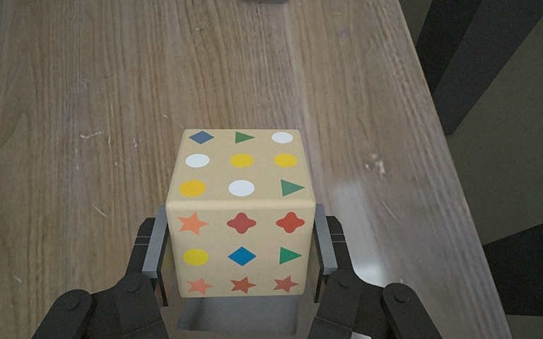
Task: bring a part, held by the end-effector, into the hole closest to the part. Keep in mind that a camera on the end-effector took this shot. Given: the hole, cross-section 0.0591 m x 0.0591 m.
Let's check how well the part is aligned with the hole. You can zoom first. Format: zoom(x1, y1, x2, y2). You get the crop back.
zoom(100, 69, 370, 339)
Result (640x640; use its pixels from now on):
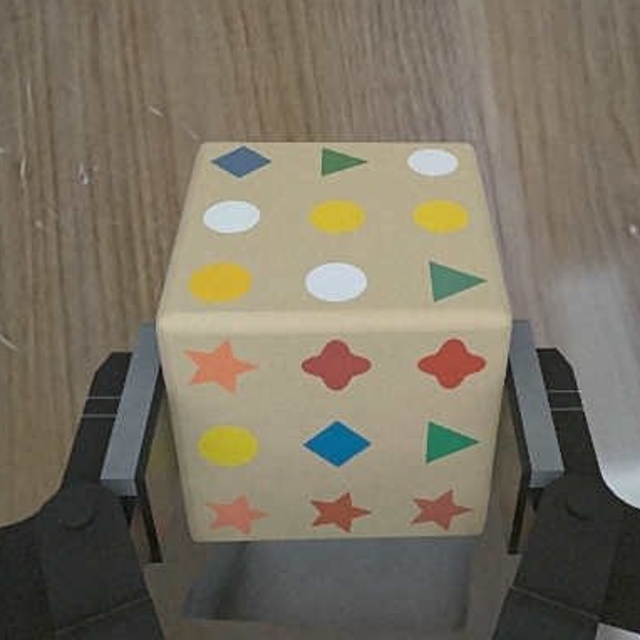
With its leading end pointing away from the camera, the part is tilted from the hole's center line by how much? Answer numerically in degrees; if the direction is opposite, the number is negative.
+21
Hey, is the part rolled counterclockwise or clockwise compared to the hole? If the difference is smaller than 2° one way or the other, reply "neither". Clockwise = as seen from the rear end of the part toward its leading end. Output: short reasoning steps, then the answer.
Across its leading end, its midline runs from x=208, y=434 to x=468, y=430
Matched to the hole, that would run from x=213, y=418 to x=468, y=446
So it's rolled about 10° counterclockwise
Final answer: counterclockwise
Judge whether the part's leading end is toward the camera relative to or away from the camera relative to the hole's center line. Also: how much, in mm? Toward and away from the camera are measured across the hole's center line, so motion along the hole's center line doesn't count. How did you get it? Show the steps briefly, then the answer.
Leading end at x=339, y=432, hole at x=344, y=539
Gap along the axis ≈ 28.7 mm
Pushed straight in, it lands at x=345, y=546
Its miss has a component of 7.4 px toward the camera
Scale that way ≈ 2.54 px/mm
Offset = 7.4 / 2.54 = 2.9 mm
Final answer: toward, 2.9 mm
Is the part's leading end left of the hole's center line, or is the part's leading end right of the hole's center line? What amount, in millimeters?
right, 0.1 mm
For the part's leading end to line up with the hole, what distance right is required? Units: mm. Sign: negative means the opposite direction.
-0.1
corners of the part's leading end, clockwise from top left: x=222, y=345, x=455, y=342, x=483, y=539, x=191, y=546
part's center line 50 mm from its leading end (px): x=337, y=250
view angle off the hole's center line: 57°
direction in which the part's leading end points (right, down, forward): [-0.04, 0.81, 0.59]
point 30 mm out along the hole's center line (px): x=338, y=421
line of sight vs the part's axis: 42°
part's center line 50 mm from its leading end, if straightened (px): x=328, y=211
